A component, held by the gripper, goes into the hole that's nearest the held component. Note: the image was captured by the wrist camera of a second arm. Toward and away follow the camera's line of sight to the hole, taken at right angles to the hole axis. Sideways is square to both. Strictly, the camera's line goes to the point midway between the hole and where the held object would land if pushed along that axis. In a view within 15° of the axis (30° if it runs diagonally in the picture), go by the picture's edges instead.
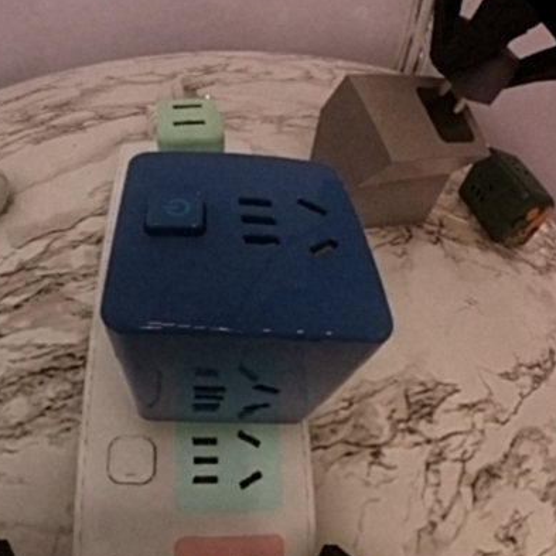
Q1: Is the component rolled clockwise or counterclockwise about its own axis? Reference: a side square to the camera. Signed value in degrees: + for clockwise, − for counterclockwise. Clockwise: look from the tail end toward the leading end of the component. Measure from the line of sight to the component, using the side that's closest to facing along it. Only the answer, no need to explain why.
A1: 30

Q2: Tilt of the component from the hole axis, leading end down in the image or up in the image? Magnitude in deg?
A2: down, 14°

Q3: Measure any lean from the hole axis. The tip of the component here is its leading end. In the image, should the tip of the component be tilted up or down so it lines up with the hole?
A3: up

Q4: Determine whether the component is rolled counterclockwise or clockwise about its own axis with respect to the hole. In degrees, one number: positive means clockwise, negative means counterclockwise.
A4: 1
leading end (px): [447, 103]
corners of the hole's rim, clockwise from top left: [412, 86], [450, 89], [477, 142], [442, 143]
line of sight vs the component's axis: 68°
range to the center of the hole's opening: 22.5 cm
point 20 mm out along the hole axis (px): [469, 98]
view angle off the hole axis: 54°
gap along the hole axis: 4.9 mm
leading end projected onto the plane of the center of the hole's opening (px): [442, 106]
